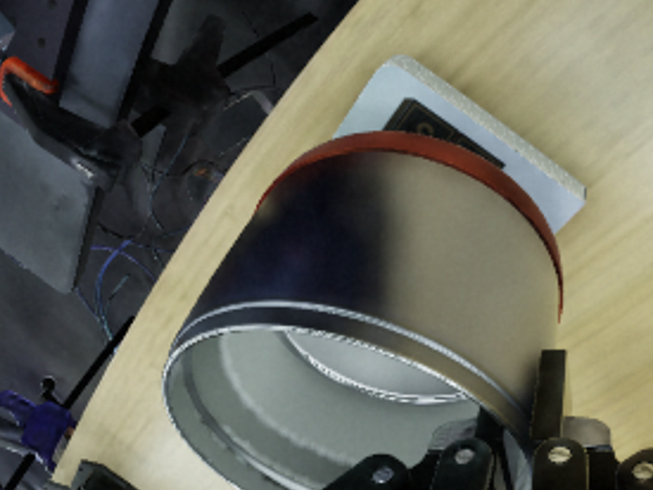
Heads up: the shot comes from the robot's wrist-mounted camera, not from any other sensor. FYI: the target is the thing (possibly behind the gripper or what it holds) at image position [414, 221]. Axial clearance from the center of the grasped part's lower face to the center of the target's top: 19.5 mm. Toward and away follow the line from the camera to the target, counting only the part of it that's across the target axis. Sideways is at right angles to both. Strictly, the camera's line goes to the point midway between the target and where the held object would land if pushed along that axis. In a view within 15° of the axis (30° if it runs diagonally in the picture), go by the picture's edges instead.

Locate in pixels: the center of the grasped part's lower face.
[408, 262]
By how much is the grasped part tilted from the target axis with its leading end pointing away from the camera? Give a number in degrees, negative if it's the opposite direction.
-6
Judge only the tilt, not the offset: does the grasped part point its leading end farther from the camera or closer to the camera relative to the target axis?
closer
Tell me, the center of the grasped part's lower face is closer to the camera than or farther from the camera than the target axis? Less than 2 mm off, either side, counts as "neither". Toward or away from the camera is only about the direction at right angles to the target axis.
farther
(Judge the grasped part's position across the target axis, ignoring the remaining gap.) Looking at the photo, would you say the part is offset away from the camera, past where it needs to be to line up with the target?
Yes
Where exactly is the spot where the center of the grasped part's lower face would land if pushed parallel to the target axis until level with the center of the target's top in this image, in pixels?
[420, 234]
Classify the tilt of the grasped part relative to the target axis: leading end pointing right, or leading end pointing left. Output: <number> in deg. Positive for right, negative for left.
-3
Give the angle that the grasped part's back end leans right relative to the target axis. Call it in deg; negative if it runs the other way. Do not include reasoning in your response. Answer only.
3
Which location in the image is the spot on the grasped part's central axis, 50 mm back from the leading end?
[371, 366]
